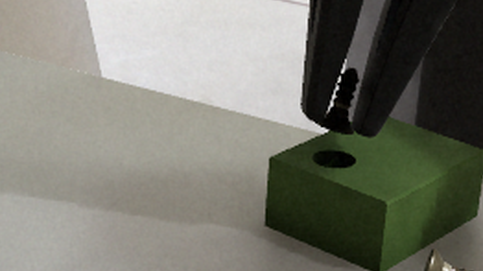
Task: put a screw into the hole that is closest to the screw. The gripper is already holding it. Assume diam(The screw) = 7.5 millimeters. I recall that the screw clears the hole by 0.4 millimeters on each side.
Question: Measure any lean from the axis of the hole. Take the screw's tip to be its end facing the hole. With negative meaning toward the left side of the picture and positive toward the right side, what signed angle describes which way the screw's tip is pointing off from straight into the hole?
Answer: -12°

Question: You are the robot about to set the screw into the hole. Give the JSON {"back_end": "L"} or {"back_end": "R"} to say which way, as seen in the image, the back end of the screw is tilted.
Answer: {"back_end": "R"}

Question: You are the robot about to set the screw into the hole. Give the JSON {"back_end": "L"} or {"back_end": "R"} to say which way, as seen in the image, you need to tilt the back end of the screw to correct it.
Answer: {"back_end": "L"}

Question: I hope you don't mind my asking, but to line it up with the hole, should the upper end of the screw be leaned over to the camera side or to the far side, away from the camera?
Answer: Camera side

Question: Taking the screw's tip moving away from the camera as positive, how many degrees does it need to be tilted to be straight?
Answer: 15°

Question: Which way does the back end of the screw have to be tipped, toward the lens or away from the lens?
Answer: Toward the lens
